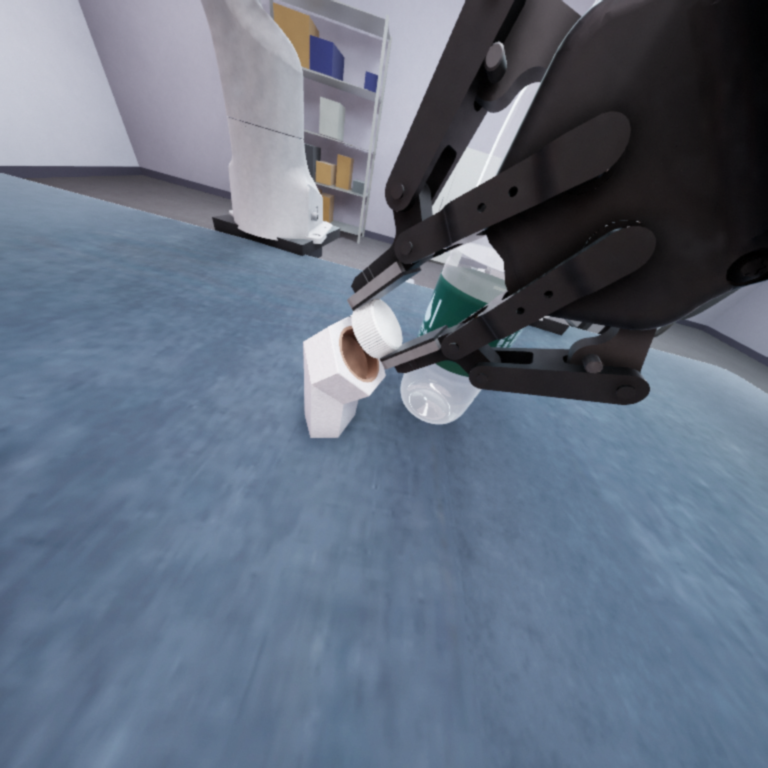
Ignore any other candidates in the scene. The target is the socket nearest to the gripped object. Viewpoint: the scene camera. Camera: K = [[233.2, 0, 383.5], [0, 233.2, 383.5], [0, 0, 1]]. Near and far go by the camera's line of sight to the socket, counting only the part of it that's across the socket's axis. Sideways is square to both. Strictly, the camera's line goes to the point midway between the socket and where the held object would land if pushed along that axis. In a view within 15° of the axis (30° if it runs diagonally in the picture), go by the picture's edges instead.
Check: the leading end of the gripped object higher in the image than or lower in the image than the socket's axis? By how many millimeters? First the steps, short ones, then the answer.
Leading end at (369, 333), socket at (360, 354)
Gap along the axis ≈ 11.8 mm
Pushed straight in, it lands at (354, 341)
Its miss has a component of 14.2 px toward the top of the picture
Scale that way ≈ 1.65 px/mm
Offset = 14.2 / 1.65 = 8.6 mm
Final answer: Higher, 8.6 mm
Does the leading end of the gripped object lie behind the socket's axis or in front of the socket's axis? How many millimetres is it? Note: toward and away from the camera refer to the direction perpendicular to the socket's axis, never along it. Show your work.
Leading end at (369, 333), socket at (360, 354)
Gap along the axis ≈ 11.8 mm
Pushed straight in, it lands at (354, 341)
Its miss has a component of 0.2 px toward the viewer
Scale that way ≈ 0.92 px/mm
Offset = 0.2 / 0.92 = 0.2 mm
Final answer: In front, 0.2 mm
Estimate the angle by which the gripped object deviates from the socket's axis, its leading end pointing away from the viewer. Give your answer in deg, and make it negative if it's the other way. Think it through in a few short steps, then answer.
Leading end at (369, 333)
10 mm back along its center line: (383, 326)
If it were straight, that would be at (383, 326)
The difference has a component of 0.4 px away from the viewer
At about 0.81 px/mm, that's 0.4 / 0.81 = 0.5 mm
Its tail end leans asin(0.5 / 10) = 3° that way, so its leading end points toward the viewer
Final answer: -3
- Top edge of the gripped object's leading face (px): (357, 309)
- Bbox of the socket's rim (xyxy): [341, 329, 377, 379]
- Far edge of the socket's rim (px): (373, 347)
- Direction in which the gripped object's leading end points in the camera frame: [-0.81, 0.31, 0.49]
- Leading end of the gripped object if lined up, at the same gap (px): (375, 347)
